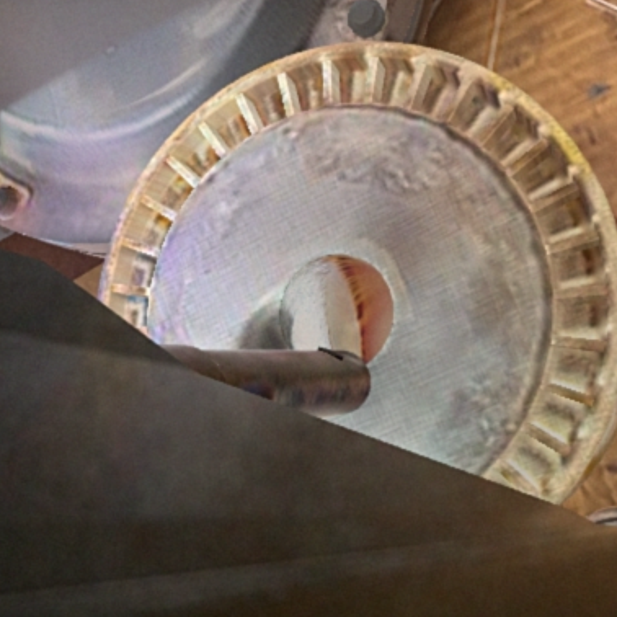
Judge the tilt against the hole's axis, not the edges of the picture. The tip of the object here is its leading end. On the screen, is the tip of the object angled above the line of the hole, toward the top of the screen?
Yes

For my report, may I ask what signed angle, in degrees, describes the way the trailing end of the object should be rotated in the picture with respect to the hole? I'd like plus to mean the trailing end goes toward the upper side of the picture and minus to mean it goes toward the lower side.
+4.6°

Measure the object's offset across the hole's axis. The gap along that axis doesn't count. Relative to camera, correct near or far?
Far

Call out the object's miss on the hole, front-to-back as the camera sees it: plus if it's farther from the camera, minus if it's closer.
-6.5 mm

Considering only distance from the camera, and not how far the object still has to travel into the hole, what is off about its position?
It is too close to the camera

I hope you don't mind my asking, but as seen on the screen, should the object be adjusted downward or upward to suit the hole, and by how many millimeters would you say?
Upward, 14.3 mm

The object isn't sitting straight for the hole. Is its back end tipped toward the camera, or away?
Toward
